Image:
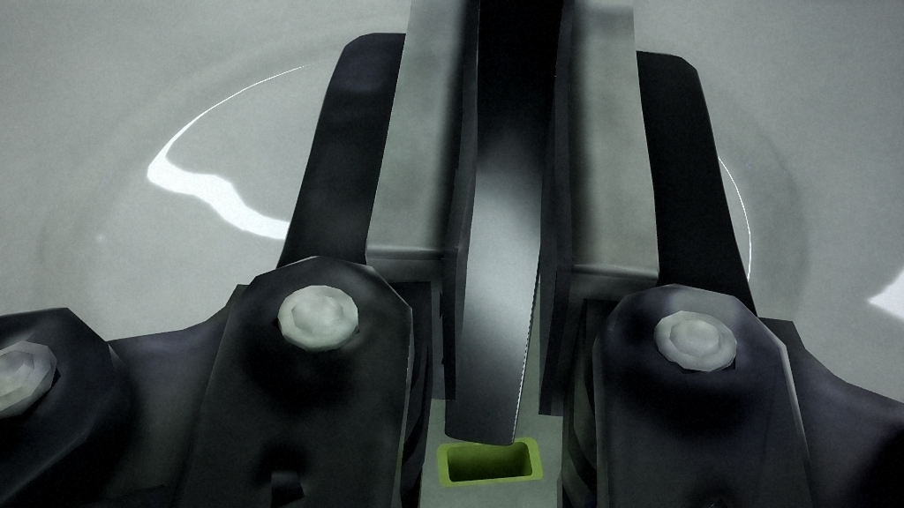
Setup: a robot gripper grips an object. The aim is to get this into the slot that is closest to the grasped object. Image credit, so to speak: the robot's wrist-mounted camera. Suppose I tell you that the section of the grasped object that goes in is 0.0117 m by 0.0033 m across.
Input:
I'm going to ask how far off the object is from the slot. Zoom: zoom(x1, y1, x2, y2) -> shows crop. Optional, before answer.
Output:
zoom(330, 148, 690, 508)
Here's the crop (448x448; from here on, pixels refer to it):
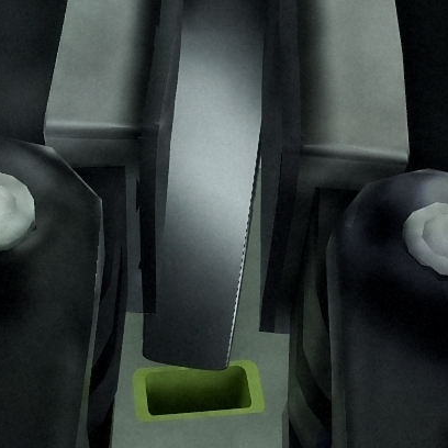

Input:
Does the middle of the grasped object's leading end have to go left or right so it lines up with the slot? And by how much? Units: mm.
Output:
2.0 mm right

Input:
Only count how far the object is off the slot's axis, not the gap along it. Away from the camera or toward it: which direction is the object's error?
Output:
Toward the camera.

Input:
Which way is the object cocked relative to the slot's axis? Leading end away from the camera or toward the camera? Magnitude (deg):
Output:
4 degrees toward

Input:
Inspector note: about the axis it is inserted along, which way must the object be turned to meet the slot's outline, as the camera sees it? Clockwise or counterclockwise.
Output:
counterclockwise

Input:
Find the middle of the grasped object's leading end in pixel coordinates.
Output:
(185, 357)

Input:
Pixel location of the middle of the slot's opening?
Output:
(197, 389)

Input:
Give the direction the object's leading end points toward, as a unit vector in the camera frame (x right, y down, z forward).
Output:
[-0.03, 0.76, 0.65]

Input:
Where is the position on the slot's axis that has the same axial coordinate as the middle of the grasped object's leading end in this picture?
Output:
(205, 298)

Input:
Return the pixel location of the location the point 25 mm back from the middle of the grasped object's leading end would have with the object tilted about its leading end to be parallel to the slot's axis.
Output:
(193, 234)

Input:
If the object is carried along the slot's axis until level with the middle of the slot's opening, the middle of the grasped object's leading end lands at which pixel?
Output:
(180, 446)
